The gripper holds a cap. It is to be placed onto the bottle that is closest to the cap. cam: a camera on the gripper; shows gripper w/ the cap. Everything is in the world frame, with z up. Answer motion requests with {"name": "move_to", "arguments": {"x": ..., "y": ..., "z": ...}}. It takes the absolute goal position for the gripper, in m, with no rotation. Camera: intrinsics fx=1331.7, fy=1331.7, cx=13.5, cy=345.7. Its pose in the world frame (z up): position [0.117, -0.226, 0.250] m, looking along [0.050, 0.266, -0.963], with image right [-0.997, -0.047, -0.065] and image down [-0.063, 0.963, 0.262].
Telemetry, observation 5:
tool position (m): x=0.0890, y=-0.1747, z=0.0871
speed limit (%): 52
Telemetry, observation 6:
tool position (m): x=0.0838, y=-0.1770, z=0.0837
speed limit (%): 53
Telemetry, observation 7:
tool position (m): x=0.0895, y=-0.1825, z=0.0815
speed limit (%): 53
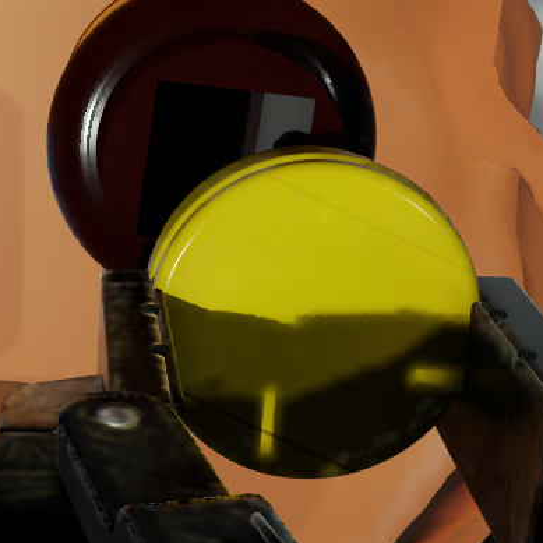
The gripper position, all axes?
x=0.0895, y=-0.1825, z=0.0815
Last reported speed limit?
53%
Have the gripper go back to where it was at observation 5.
{"name": "move_to", "arguments": {"x": 0.0890, "y": -0.1747, "z": 0.0871}}
